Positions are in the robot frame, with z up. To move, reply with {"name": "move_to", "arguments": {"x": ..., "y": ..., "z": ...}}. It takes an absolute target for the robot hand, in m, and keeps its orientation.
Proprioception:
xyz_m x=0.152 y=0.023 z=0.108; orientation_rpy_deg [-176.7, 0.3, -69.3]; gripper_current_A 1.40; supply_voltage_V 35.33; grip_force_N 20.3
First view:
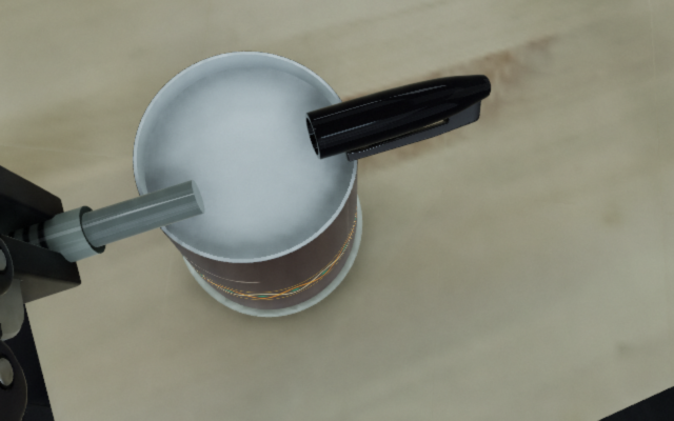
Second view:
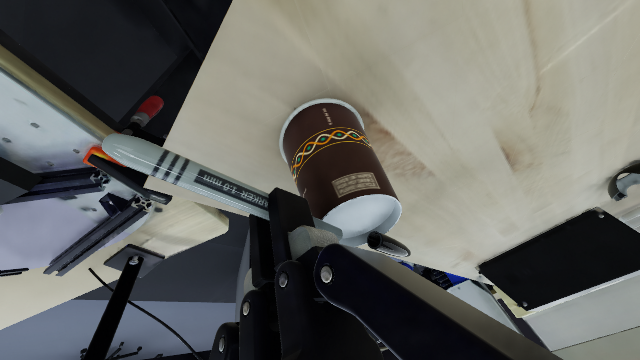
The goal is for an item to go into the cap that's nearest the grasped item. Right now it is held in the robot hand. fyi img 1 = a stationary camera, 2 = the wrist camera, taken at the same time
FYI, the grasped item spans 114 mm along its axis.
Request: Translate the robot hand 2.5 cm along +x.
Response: {"name": "move_to", "arguments": {"x": 0.177, "y": 0.023, "z": 0.108}}
